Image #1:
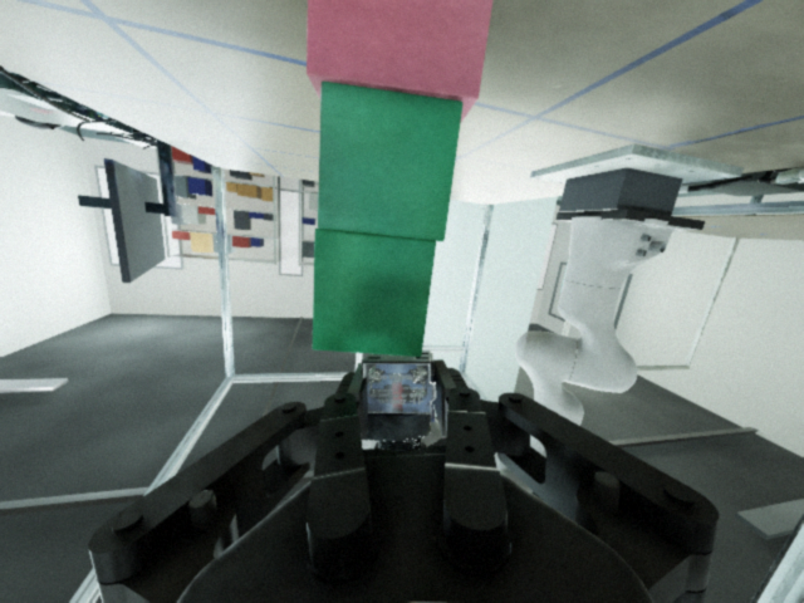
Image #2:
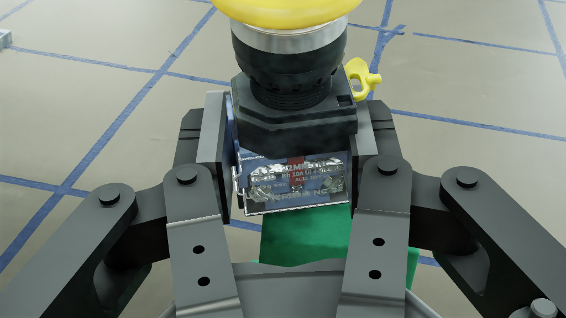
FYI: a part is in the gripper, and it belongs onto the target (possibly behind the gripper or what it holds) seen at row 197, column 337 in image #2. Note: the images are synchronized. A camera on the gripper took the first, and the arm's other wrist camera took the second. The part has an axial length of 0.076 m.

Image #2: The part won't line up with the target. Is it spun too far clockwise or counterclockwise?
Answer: It's spun 10.3° too far counterclockwise.
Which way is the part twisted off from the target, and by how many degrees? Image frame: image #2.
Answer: Counterclockwise, 10.3°
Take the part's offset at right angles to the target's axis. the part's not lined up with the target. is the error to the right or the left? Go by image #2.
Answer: to the left
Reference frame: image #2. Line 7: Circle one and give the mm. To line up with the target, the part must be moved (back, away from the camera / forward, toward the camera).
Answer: Back, away from the camera, 5.8 mm
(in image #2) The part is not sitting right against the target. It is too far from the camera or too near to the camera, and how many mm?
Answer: Too near to the camera, by 5.8 mm.
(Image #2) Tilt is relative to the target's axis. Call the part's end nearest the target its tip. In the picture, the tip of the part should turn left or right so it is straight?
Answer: left
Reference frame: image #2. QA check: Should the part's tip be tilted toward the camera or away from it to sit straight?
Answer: The tip should be tilted 14.6° toward the camera.
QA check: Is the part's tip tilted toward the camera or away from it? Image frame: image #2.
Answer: The tip is tilted 14.6° away from the camera.
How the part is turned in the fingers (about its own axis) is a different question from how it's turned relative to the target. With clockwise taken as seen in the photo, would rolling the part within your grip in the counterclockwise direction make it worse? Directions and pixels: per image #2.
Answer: Yes
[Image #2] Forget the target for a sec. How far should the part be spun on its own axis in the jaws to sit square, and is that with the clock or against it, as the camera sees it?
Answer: 7.1 degrees with the clock
